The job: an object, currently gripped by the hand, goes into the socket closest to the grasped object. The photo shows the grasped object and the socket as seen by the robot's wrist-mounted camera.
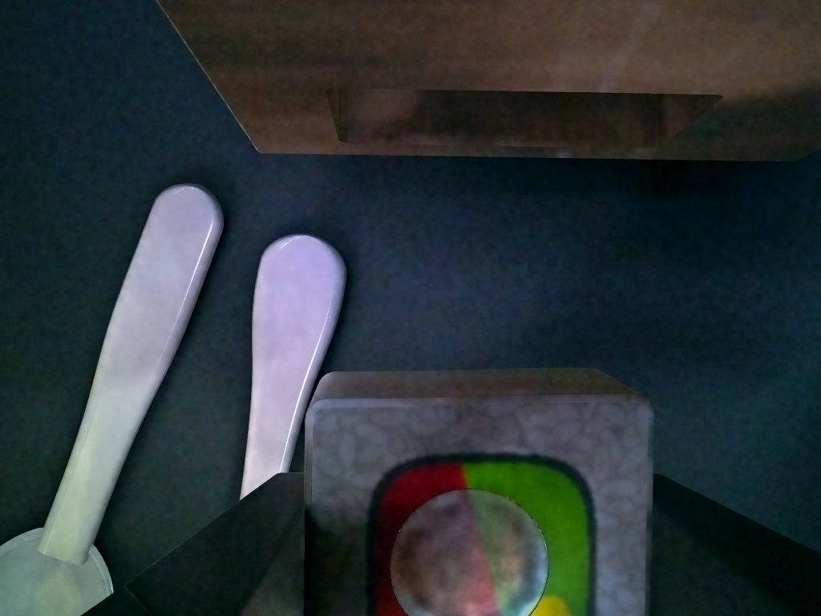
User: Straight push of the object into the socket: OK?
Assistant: Not yet. Swing the object's tail end 7° towards the camera, pivoting on its leading end. Shift the object 4.2 mm right and 7.6 mm towards the camera. Then push it straight in.

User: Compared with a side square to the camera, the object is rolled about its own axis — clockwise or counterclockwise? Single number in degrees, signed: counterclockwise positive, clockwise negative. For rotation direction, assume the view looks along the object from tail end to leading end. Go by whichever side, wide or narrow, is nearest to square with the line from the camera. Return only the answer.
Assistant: -6

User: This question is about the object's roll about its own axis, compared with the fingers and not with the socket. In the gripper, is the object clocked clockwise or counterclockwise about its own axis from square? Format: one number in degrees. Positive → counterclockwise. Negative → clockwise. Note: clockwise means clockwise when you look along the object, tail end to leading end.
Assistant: 0
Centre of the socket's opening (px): (511, 121)
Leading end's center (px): (471, 379)
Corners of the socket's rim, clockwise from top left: (324, 87), (726, 94), (658, 148), (339, 143)
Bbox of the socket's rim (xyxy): [324, 87, 726, 148]
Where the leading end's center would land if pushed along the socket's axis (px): (473, 138)
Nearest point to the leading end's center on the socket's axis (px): (509, 381)
